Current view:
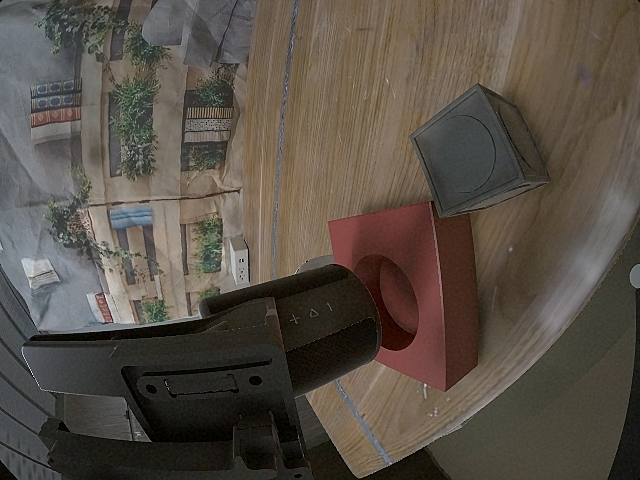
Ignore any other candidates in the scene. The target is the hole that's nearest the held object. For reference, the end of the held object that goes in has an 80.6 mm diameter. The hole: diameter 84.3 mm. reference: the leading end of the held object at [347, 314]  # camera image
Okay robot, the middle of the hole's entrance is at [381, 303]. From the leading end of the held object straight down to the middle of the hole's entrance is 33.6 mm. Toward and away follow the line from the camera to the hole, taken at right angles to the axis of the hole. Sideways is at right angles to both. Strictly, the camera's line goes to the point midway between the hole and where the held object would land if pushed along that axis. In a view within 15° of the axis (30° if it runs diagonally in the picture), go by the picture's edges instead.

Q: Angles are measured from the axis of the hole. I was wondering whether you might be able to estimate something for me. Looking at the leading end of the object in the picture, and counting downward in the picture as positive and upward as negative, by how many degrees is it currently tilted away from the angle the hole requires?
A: -2°
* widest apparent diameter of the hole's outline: 101 px
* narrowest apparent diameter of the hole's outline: 61 px
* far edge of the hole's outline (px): [356, 312]
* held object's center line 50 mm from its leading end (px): [288, 337]
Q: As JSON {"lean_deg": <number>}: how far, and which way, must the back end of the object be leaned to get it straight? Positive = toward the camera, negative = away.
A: {"lean_deg": -2}
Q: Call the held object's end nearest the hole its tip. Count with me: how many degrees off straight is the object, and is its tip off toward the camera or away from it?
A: 2 degrees, away from the camera.
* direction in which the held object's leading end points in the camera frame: [0.85, -0.19, 0.50]
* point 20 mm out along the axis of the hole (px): [361, 311]
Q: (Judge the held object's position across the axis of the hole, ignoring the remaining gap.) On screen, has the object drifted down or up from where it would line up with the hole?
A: Up
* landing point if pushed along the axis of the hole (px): [381, 301]
